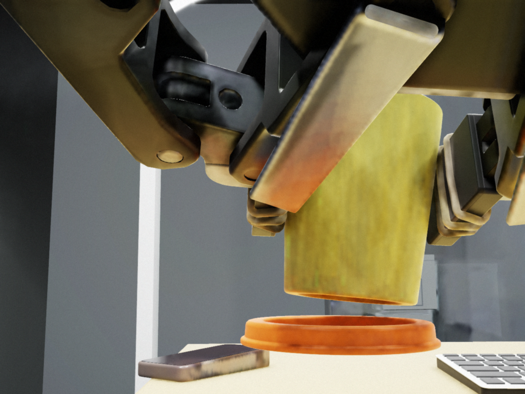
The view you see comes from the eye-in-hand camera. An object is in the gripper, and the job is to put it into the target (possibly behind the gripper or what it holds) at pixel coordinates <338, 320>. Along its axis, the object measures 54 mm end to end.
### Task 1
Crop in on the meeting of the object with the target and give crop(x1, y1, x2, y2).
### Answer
crop(220, 104, 510, 394)
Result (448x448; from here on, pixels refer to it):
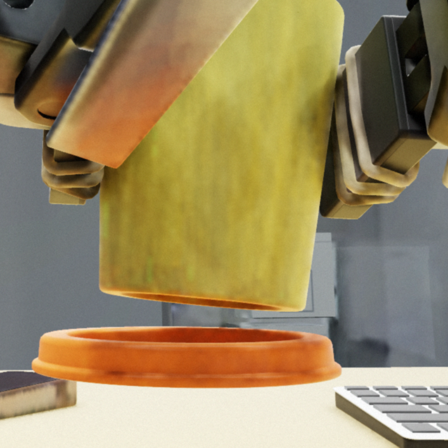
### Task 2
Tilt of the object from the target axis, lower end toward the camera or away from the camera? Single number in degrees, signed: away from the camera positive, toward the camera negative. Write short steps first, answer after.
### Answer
If it were straight, the object would be seen about 88° from end-on
It's seen about 92° from end-on
Its top leans 92 - 88 = 4° away from the camera, so its lower end points toward the camera
So: -4
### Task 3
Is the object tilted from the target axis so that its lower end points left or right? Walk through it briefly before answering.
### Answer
Lower end at (200, 301)
30 mm back along its center line: (211, 137)
If it were straight, that would be at (195, 135)
The difference has a component of 16.4 px right
At about 5.51 px/mm, that's 16.4 / 5.51 = 3.0 mm
Its top leans asin(3.0 / 30) = 6° that way, so its lower end points left
So: left
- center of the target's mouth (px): (183, 335)
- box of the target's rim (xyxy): [71, 328, 300, 343]
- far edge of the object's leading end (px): (198, 305)
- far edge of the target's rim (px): (184, 328)
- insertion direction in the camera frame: [0.01, 0.99, -0.15]
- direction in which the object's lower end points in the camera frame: [-0.10, 0.97, -0.20]
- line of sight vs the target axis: 86°
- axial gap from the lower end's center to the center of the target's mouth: 5.5 mm
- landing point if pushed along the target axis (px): (200, 333)
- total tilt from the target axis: 7°
